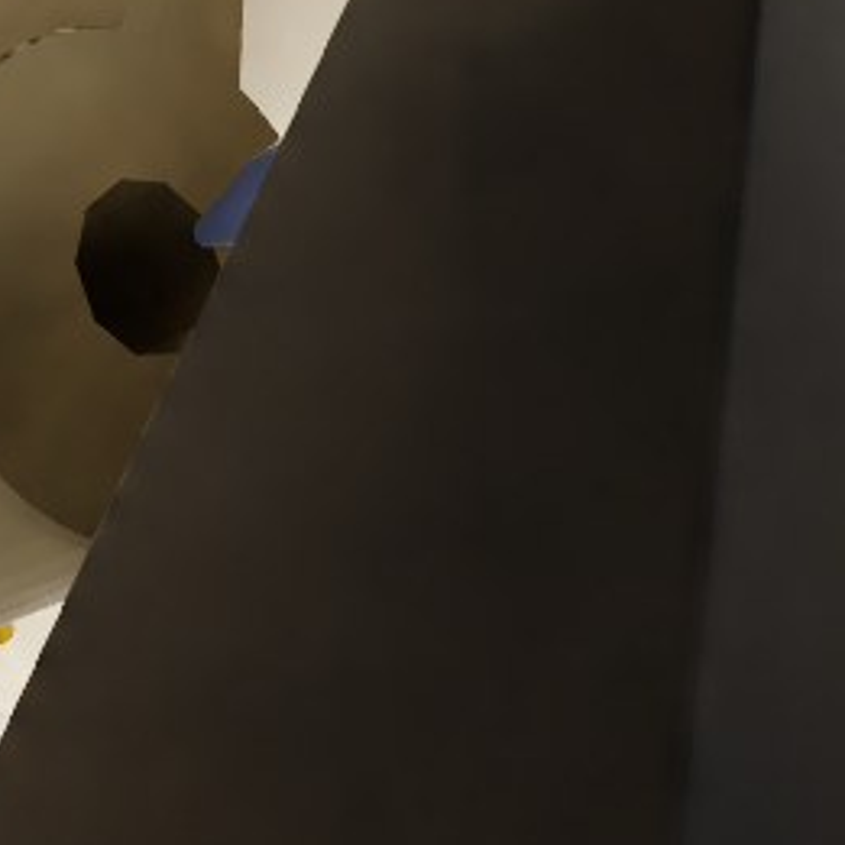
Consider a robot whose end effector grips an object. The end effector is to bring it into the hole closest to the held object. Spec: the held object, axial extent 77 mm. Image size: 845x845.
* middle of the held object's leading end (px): [204, 233]
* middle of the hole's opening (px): [151, 264]

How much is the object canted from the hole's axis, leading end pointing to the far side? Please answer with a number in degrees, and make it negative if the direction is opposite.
1

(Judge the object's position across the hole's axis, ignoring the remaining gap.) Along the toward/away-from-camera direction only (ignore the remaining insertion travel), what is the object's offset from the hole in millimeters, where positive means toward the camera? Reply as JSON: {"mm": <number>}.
{"mm": -3.7}

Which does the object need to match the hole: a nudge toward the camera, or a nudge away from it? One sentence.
It needs a nudge toward the camera.
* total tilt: 2°
